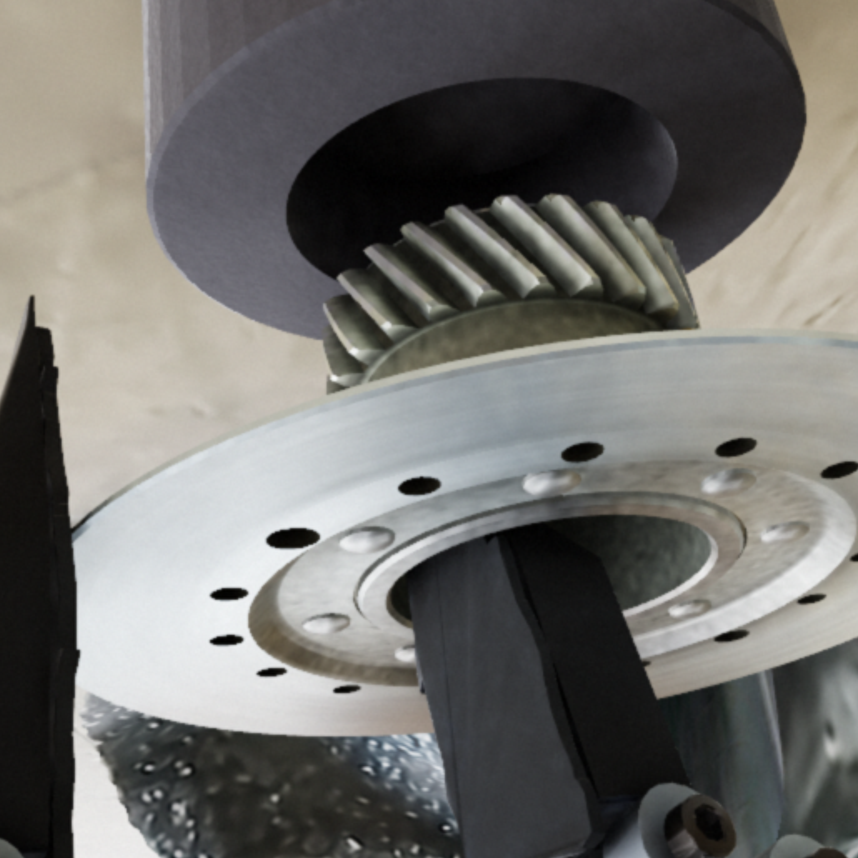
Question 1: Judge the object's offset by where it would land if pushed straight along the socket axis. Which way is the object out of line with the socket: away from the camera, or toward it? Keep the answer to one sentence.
It is out of line away from the camera.

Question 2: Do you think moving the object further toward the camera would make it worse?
No

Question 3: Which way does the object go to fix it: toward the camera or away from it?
Toward the camera, 12.6 mm.

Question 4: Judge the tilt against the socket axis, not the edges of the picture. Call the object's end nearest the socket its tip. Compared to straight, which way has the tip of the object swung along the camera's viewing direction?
Away from the camera
